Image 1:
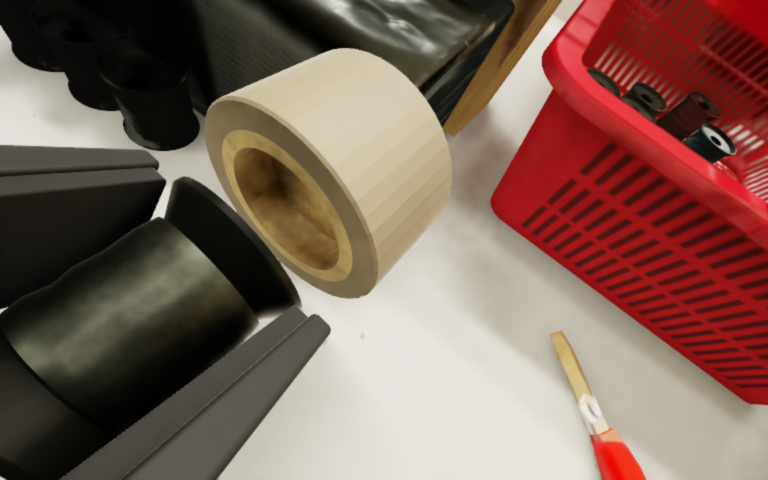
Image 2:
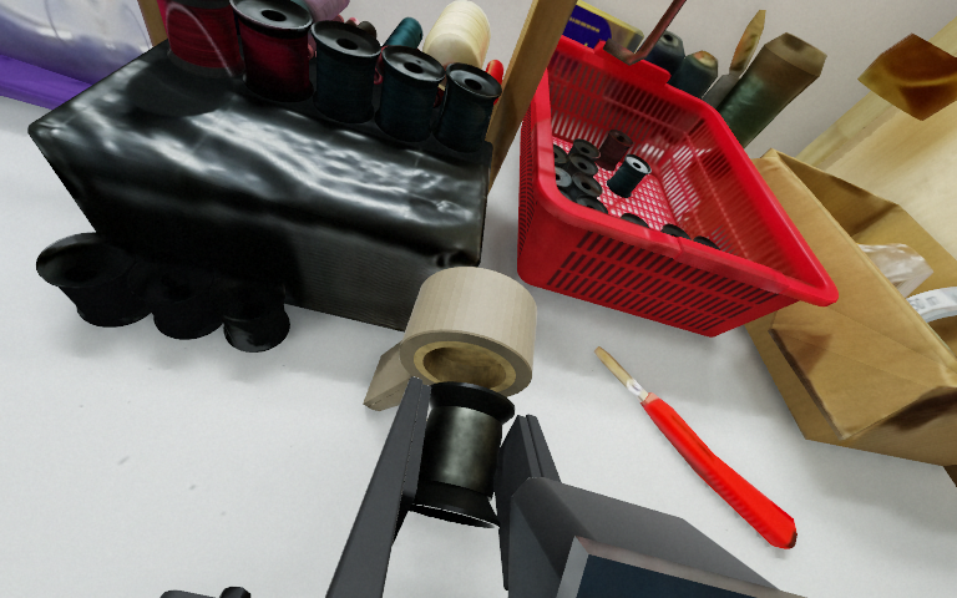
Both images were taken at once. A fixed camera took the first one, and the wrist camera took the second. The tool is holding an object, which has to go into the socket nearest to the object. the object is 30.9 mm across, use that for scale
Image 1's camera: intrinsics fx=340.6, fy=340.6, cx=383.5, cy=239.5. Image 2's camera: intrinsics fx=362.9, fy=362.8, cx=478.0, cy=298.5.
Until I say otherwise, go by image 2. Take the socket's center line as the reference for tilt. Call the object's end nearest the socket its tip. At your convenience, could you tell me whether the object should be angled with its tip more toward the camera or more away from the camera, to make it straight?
Away
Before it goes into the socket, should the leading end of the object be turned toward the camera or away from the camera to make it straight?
away
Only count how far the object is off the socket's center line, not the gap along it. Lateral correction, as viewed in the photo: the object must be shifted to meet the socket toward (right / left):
Left
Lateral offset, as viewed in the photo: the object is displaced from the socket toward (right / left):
Right
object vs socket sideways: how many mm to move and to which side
4.3 mm, left
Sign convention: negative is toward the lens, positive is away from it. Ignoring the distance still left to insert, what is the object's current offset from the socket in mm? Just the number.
-5.4
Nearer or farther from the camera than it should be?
nearer
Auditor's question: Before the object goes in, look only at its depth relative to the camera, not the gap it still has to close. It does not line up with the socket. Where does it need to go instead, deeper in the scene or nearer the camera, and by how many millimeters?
Deeper in the scene, 5.4 mm
